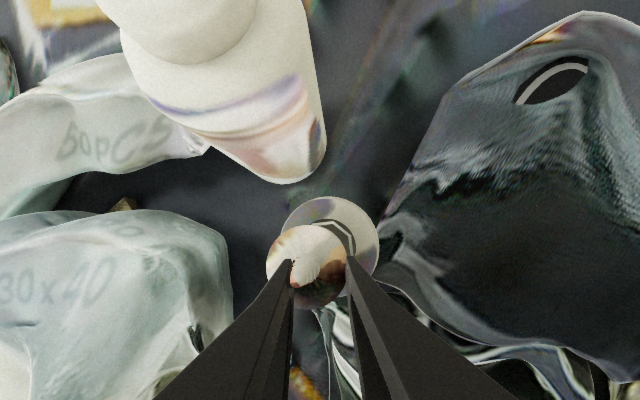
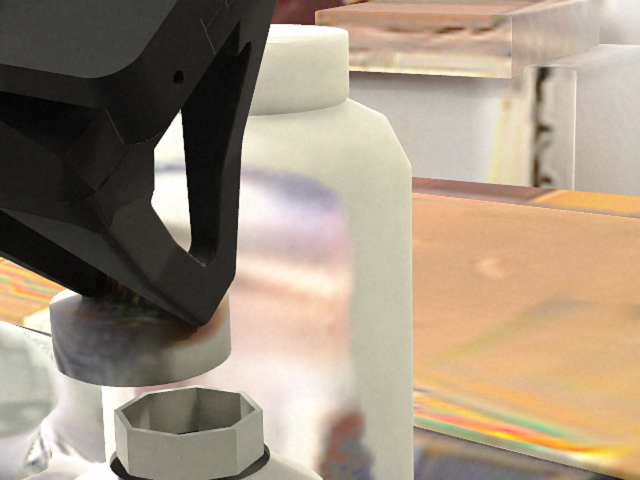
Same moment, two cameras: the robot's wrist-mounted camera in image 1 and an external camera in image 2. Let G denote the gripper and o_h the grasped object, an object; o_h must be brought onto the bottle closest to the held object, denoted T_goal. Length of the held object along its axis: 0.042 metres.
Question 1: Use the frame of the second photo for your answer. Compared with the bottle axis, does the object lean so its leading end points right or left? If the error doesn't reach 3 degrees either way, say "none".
none

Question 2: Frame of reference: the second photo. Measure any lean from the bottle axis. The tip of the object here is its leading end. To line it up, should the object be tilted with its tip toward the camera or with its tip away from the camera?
Tilt it 2° with its tip toward the camera.

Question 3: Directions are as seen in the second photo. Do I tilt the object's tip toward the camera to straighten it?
Yes.
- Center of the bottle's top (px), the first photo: [325, 249]
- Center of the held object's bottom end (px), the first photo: [309, 262]
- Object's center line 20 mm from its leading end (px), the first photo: [304, 269]
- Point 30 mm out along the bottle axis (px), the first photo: [321, 254]
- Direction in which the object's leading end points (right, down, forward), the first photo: [0.07, 0.09, 0.99]
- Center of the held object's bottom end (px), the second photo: [143, 357]
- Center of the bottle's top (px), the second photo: [187, 409]
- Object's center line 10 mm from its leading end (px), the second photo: [140, 311]
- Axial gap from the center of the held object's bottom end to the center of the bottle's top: 12 mm
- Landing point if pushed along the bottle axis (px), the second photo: [146, 412]
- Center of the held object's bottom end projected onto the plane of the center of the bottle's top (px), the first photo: [312, 259]
